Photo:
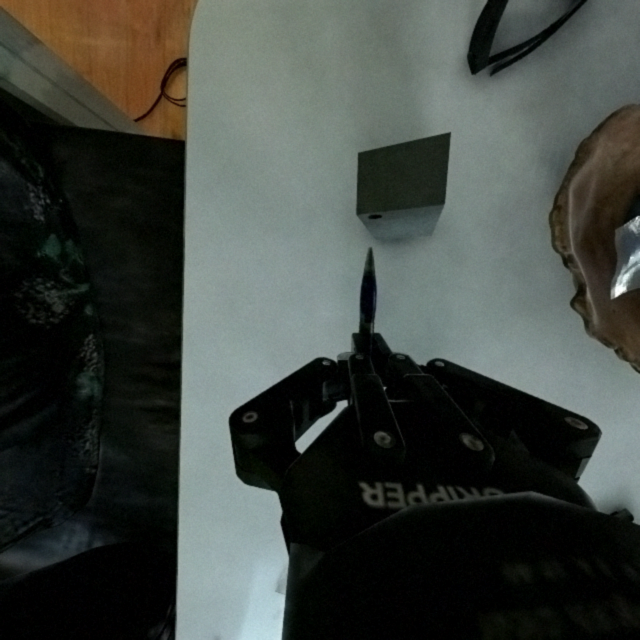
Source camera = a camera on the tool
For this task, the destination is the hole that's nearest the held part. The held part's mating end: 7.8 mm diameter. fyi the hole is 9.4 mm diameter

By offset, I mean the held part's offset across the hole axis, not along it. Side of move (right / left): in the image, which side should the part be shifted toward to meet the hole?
Right

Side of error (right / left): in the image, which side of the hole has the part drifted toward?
Left
